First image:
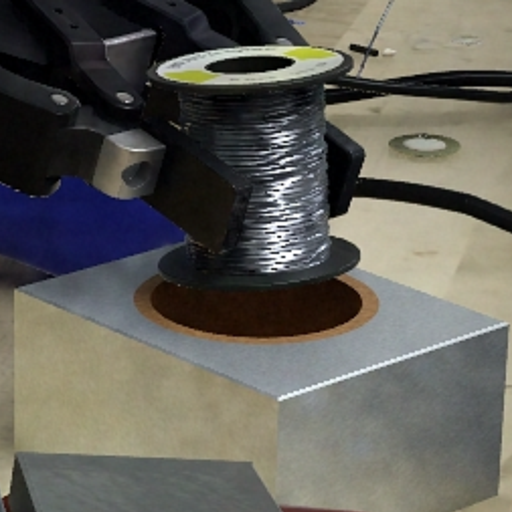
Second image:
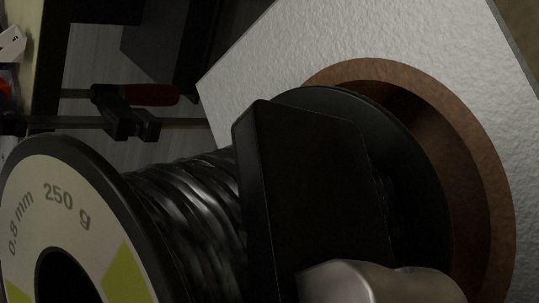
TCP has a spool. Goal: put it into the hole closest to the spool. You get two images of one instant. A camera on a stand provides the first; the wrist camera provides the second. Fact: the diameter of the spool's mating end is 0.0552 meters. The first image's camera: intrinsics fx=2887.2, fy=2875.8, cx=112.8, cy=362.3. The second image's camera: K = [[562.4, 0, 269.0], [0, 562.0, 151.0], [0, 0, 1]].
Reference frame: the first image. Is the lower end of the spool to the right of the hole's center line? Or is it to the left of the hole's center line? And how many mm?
Right, 0.5 mm

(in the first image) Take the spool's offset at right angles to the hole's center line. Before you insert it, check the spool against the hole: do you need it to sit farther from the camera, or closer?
Farther

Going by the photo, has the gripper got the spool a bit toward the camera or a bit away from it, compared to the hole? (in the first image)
A bit toward the camera, 0.6 mm.

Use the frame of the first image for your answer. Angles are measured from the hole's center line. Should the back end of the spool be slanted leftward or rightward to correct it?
It should be slanted rightward.

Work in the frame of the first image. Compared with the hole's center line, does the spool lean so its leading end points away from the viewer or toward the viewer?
Toward

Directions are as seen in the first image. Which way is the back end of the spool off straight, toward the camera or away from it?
Away from the camera, by 4°.
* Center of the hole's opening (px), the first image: (256, 299)
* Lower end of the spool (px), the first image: (259, 264)
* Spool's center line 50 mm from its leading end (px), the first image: (248, 83)
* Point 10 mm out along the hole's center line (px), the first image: (257, 265)
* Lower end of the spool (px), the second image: (328, 219)
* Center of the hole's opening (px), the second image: (362, 214)
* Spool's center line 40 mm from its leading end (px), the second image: (166, 290)
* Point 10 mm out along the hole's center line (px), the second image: (331, 222)
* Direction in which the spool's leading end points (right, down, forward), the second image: [0.70, -0.19, 0.69]
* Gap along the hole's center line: 10.7 mm
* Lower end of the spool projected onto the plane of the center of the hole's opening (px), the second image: (361, 210)
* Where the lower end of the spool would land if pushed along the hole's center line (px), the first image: (258, 300)

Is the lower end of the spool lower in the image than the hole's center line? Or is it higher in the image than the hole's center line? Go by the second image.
Higher

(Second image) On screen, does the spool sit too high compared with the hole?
Yes

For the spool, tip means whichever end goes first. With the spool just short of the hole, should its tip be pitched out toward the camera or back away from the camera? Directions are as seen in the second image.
Out toward the camera

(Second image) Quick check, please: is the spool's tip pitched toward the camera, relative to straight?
No
